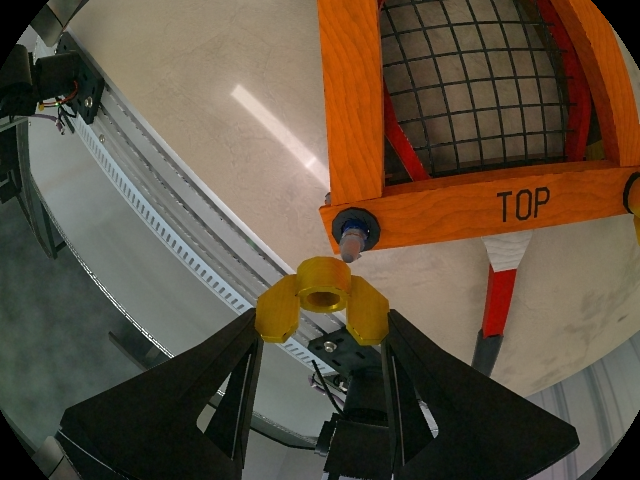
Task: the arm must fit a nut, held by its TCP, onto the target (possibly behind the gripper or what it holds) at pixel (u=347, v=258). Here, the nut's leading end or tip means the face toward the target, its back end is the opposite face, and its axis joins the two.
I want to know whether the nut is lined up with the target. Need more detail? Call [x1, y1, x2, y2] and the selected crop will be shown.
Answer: [250, 220, 380, 350]
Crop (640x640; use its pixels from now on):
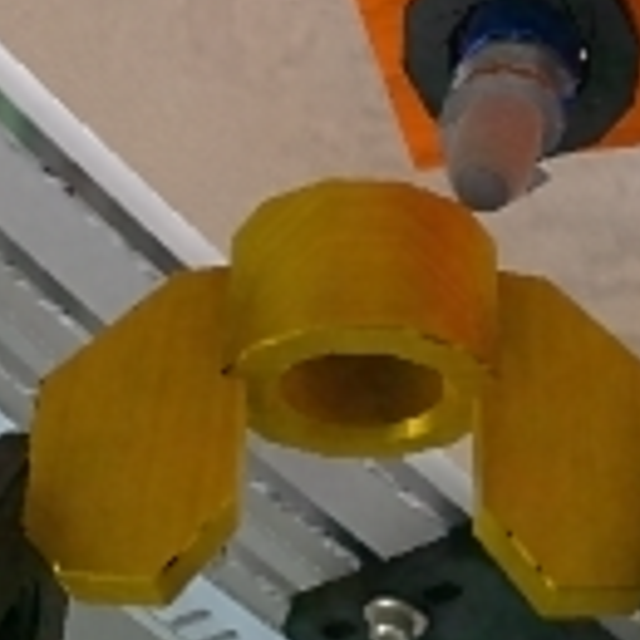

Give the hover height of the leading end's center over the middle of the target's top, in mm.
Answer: 10.5

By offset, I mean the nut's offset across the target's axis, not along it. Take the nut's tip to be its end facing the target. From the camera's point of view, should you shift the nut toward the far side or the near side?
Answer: The near side

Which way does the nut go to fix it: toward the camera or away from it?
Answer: Toward the camera, 2.7 mm.

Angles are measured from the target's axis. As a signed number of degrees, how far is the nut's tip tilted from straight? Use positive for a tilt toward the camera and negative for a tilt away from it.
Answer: +13°

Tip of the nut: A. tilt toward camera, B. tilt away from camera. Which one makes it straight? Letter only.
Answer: B

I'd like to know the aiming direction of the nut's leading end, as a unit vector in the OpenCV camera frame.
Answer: [0.03, -0.74, 0.67]

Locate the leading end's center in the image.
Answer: (363, 255)

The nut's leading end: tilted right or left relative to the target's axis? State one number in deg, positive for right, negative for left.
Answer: -16

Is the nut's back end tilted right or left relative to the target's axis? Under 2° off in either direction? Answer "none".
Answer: right

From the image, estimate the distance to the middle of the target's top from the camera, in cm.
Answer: 11.1 cm

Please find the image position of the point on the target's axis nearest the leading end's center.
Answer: (459, 264)

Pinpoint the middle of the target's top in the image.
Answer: (481, 191)

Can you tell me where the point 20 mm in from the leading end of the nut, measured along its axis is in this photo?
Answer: (358, 469)

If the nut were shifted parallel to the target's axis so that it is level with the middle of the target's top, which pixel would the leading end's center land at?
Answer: (392, 184)
